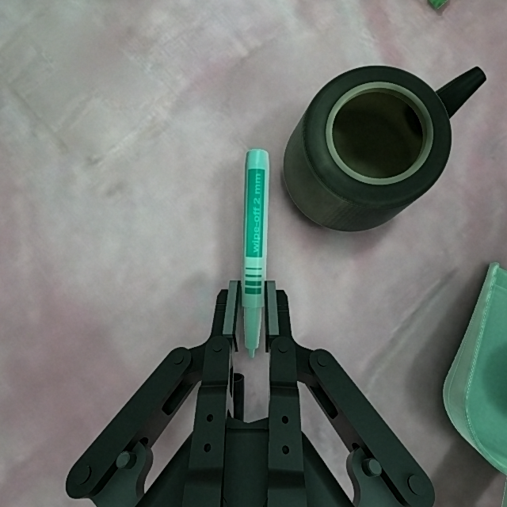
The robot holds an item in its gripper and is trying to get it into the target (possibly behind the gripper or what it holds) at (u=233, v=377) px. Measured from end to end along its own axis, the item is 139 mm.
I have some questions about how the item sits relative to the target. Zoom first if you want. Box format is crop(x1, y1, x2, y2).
crop(200, 310, 320, 430)
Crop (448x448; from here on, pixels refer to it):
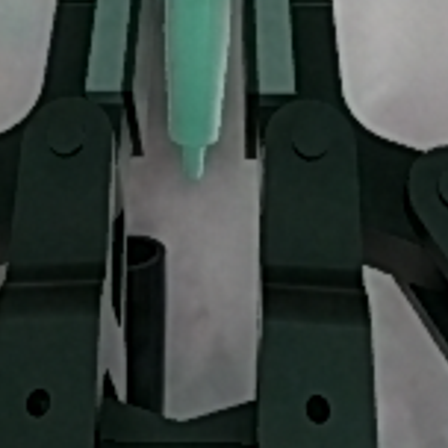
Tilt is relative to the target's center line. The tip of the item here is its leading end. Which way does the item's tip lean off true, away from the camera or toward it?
Away
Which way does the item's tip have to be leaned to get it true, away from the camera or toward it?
Toward
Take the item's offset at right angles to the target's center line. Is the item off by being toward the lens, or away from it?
Toward the lens, 12.5 mm.
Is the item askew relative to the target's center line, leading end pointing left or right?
Left
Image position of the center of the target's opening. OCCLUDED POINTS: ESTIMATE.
[125, 252]
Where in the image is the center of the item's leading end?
[192, 178]
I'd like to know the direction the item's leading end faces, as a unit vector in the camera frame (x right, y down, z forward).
[-0.03, 1.00, 0.05]
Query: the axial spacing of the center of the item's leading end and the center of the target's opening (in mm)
18.3
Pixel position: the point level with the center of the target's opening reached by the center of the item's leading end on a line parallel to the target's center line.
[195, 279]
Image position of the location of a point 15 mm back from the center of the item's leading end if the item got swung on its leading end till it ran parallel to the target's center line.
[190, 96]
